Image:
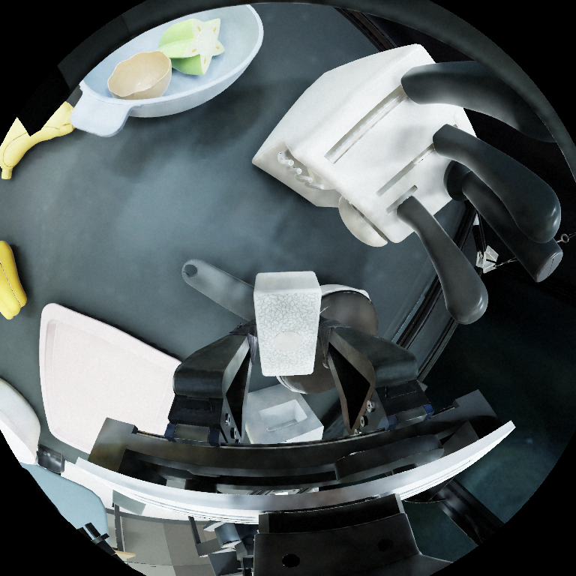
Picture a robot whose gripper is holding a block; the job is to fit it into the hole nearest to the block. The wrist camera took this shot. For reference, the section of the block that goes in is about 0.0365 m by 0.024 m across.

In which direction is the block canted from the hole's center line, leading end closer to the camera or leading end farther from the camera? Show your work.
If it were straight, the block would be seen about 49° from end-on
It's seen about 40° from end-on
Its rear end leans 49 - 40 = 9° closer to the camera, so its leading end points farther from the camera
Answer: farther

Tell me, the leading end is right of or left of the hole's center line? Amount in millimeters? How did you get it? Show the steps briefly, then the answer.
Leading end at x=287, y=364, hole at x=282, y=415
Gap along the axis ≈ 76.5 mm
Pushed straight in, it lands at x=289, y=421
Its miss has a component of 6.0 px right
Scale that way ≈ 1.03 px/mm
Offset = 6.0 / 1.03 = 5.8 mm
Answer: right, 5.8 mm

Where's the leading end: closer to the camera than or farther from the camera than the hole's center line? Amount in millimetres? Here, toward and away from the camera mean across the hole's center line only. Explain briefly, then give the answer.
Leading end at x=287, y=364, hole at x=282, y=415
Gap along the axis ≈ 76.5 mm
Pushed straight in, it lands at x=289, y=421
Its miss has a component of 6.7 px closer to the camera
Scale that way ≈ 0.79 px/mm
Offset = 6.7 / 0.79 = 8.5 mm
Answer: closer, 8.5 mm

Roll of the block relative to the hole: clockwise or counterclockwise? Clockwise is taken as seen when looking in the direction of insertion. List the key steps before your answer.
Across its leading end, its midline runs from x=263, y=365 to x=310, y=362
Matched to the hole, that would run from x=265, y=371 to x=308, y=357
So it's rolled about 21° clockwise
Answer: clockwise
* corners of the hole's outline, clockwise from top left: x=258, y=411, x=295, y=399, x=308, y=418, x=268, y=432
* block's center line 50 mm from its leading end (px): x=286, y=310
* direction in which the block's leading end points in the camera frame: [0.01, 0.87, 0.50]
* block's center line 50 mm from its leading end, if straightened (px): x=285, y=304
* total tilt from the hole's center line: 9°
